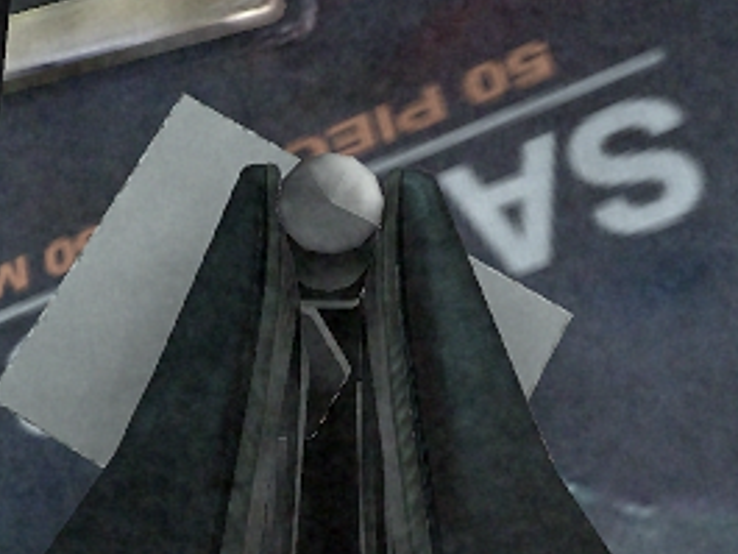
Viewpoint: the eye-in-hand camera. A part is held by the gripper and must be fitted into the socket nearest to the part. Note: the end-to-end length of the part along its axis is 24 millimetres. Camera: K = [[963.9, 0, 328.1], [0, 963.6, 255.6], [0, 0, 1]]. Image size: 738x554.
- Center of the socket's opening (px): (268, 367)
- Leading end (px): (326, 260)
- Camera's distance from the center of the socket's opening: 10.3 cm
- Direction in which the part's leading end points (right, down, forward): [-0.02, 0.20, 0.98]
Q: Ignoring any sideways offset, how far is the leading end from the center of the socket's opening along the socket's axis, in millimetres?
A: Unclear when looking along the axis: roughly 0 to 8 mm. A look from the side would settle it.
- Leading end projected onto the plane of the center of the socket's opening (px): (326, 264)
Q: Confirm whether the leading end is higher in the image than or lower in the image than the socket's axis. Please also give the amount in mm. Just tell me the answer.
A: Higher, 11.1 mm
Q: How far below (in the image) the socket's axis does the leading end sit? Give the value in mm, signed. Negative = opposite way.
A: -11.1
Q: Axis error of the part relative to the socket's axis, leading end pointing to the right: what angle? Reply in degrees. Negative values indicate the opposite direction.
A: 0
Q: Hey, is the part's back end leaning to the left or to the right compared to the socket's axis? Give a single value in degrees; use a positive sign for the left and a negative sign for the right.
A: 0
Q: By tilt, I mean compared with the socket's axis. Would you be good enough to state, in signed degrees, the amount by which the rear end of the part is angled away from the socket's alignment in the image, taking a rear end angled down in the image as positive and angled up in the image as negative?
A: -2°
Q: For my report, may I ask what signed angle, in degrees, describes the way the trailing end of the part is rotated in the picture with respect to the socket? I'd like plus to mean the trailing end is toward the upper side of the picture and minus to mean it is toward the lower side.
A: +2°
